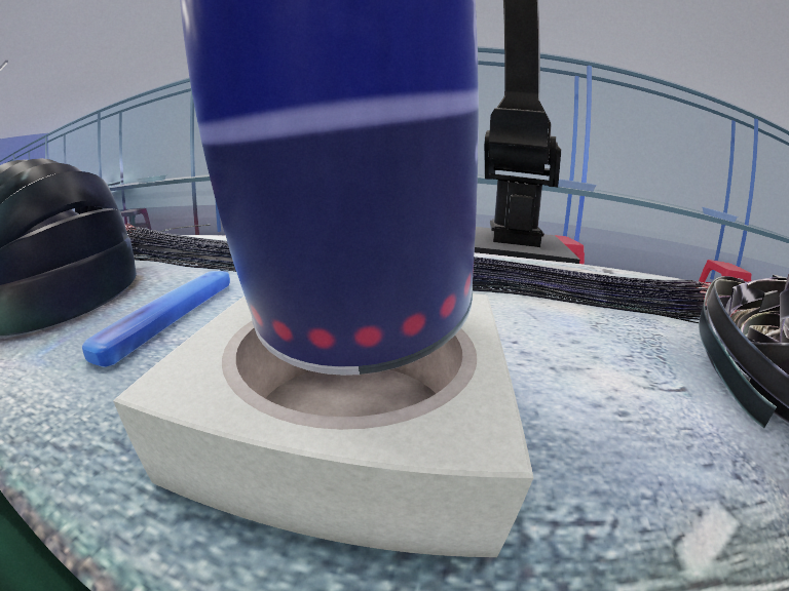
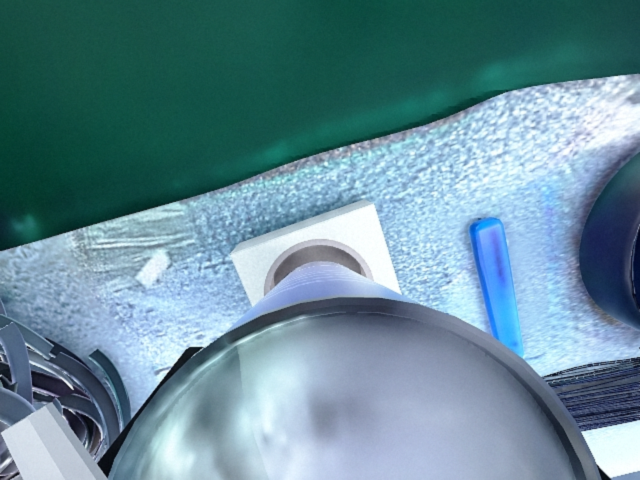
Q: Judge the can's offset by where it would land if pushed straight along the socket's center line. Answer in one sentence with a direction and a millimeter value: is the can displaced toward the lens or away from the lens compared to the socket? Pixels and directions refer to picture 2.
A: It is displaced 8 mm away from the lens.
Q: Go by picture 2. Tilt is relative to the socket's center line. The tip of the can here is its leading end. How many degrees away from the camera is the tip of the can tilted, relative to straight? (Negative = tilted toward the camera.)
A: 14.9°
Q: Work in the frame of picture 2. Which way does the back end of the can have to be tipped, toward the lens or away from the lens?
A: Away from the lens
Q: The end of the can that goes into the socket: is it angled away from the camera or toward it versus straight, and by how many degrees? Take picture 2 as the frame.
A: Away from the camera, 14.9°
